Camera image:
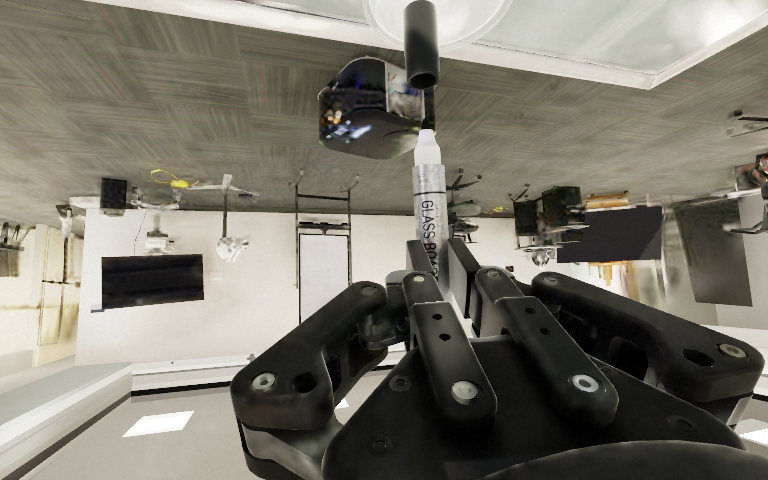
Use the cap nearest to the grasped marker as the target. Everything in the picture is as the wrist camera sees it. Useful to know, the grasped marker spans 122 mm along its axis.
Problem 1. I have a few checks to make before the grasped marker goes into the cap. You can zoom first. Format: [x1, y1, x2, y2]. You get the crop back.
[330, 30, 480, 180]
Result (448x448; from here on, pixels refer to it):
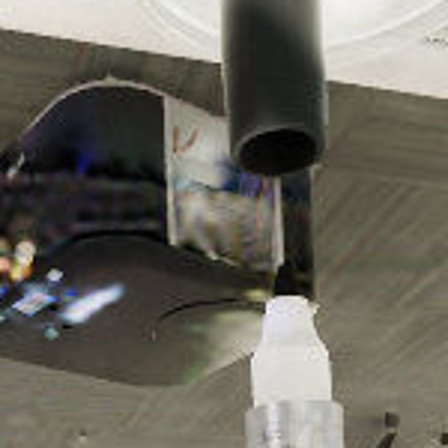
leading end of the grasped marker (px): (284, 263)
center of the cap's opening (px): (278, 153)
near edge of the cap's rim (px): (277, 129)
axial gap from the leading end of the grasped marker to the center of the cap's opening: 20 mm
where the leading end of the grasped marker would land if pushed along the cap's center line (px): (277, 147)
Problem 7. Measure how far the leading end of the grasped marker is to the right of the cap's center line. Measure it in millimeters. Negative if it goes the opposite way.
0
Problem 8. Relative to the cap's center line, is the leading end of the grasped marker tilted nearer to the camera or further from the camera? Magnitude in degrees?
6.0° nearer
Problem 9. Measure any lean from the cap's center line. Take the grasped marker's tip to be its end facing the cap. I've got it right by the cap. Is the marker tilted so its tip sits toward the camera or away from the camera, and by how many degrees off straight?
Tip toward the camera, 6.0°
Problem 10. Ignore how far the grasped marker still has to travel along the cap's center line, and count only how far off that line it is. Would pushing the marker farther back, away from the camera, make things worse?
No
